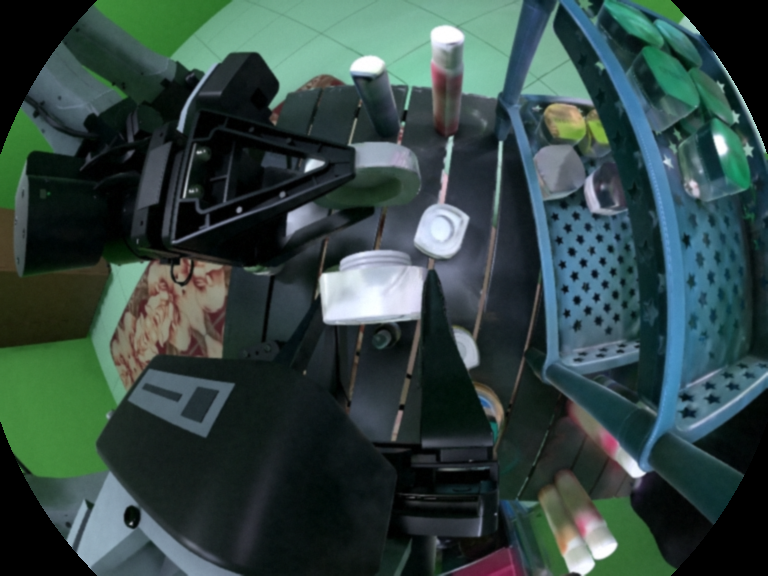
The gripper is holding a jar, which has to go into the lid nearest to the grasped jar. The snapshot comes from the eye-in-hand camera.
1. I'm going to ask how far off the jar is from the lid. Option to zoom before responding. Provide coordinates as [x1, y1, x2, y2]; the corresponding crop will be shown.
[260, 110, 500, 350]
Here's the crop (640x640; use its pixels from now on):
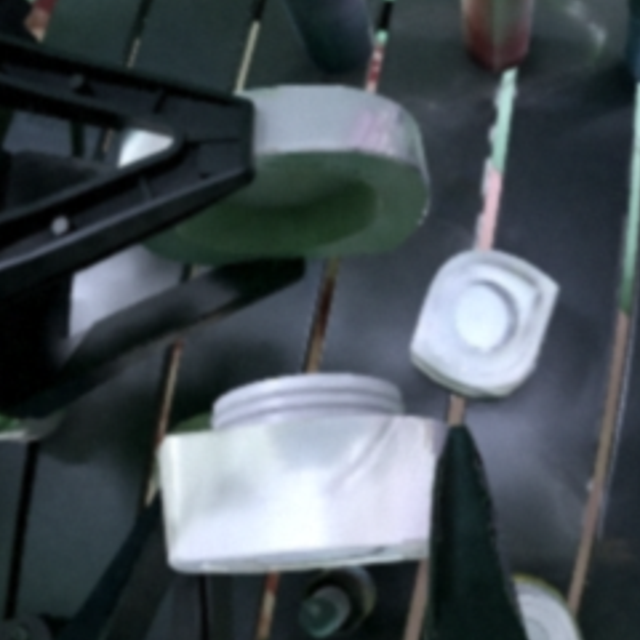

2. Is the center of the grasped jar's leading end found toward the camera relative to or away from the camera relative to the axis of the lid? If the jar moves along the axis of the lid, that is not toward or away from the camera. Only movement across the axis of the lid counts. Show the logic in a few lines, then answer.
Leading end at [307, 403], lid at [277, 217]
Gap along the axis ≈ 32.6 mm
Pushed straight in, it lands at [293, 243]
Its miss has a component of 28.0 px away from the camera
Scale that way ≈ 1.99 px/mm
Offset = 28.0 / 1.99 = 14.1 mm
So: away

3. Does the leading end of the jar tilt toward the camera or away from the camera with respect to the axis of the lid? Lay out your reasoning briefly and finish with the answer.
If it were straight, the jar would be seen about 81° from end-on
It's seen about 74° from end-on
Its tail end leans 81 - 74 = 7° toward the camera, so its leading end points away from the camera
So: away
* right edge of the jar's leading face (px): [400, 397]
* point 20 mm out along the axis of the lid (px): [285, 321]
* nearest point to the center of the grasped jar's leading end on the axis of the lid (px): [291, 392]
